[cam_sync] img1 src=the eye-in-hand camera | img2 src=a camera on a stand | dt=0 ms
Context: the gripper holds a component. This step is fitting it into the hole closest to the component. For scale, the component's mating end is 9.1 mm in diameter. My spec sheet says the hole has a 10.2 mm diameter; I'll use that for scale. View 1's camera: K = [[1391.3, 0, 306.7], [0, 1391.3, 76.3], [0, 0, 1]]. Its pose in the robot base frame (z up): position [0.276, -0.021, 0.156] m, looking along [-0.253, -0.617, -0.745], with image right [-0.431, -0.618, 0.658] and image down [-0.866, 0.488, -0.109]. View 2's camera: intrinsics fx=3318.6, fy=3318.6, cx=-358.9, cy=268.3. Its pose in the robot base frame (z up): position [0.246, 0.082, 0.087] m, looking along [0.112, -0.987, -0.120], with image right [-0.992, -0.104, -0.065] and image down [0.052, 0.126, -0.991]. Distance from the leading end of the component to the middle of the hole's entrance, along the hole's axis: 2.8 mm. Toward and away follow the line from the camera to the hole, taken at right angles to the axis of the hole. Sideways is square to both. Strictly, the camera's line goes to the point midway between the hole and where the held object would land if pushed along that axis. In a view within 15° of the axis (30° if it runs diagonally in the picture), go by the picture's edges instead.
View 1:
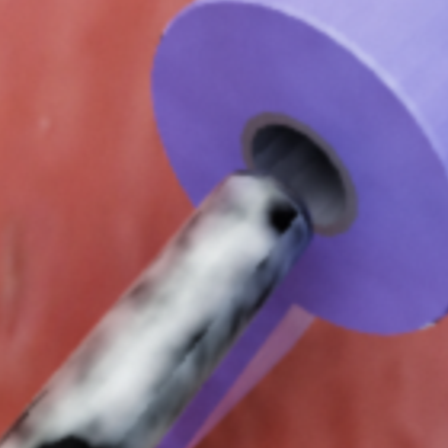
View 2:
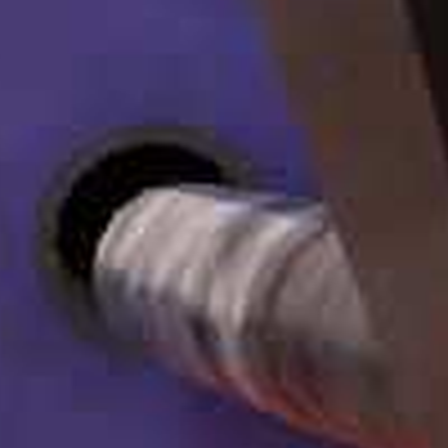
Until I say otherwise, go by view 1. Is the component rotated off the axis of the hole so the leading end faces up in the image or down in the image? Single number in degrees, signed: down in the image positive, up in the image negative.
-7
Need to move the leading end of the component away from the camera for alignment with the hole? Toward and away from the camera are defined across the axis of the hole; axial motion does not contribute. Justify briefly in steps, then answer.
Leading end at [273, 203], hole at [297, 175]
Gap along the axis ≈ 2.8 mm
Pushed straight in, it lands at [293, 185]
Its miss has a component of 10.1 px away from the camera
Scale that way ≈ 6.63 px/mm
Offset = 10.1 / 6.63 = 1.5 mm
Final answer: No
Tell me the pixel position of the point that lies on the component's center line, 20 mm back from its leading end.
[134, 374]
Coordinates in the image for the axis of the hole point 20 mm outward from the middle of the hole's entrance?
[137, 318]
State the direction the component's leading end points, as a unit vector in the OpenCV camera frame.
[0.51, -0.59, 0.62]
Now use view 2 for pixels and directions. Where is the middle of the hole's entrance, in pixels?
[154, 242]
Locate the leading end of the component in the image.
[179, 272]
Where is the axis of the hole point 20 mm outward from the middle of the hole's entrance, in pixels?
[184, 293]
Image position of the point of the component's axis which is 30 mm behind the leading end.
[313, 310]
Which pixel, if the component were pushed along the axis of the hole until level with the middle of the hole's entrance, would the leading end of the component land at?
[175, 265]
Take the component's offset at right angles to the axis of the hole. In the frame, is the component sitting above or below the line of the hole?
Below
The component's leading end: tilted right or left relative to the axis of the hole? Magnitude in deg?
Left, 6 degrees
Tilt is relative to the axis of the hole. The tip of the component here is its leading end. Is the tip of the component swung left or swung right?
It's swung left.
